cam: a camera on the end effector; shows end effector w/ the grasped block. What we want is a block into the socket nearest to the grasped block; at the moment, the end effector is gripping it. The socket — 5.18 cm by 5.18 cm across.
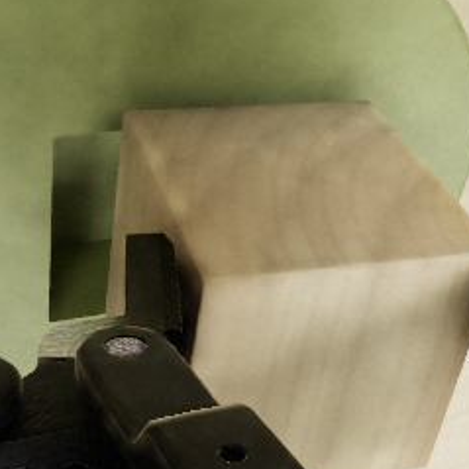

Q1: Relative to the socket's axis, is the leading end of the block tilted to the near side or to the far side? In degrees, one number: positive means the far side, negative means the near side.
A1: 6

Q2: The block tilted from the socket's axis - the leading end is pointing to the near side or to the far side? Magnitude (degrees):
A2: Far side, 6°

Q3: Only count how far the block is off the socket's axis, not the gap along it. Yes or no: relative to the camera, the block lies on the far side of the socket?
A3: No

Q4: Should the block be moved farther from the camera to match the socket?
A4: Yes

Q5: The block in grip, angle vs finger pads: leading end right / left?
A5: Left

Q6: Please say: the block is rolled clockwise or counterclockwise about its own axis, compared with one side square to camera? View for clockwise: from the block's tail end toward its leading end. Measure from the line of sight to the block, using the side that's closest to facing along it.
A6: Clockwise

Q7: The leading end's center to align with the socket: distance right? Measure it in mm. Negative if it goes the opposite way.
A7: -12.5

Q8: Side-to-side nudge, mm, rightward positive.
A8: -12.5 mm

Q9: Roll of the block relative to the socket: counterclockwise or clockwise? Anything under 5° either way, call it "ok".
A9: ok

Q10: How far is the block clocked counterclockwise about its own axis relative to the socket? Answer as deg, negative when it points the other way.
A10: -2

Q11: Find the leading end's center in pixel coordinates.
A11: [232, 211]

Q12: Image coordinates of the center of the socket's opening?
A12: [171, 222]

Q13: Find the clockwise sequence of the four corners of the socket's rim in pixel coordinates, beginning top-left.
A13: [53, 136], [306, 112], [266, 290], [48, 322]

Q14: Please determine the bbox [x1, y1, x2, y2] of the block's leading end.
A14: [103, 98, 370, 318]

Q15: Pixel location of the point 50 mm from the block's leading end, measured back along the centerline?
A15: [328, 383]

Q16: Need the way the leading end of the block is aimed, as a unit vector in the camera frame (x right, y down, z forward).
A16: [-0.28, -0.54, 0.79]

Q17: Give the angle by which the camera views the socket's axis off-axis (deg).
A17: 46°

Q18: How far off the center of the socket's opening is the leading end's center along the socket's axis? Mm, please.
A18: 5.9 mm

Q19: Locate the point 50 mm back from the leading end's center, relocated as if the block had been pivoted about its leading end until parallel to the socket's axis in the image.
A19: [326, 404]

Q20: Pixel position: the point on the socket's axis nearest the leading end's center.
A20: [179, 241]

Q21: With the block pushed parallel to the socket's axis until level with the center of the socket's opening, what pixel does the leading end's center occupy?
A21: [223, 193]

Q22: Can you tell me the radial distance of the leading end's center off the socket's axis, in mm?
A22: 12.6 mm

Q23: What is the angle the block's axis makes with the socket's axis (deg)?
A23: 7°
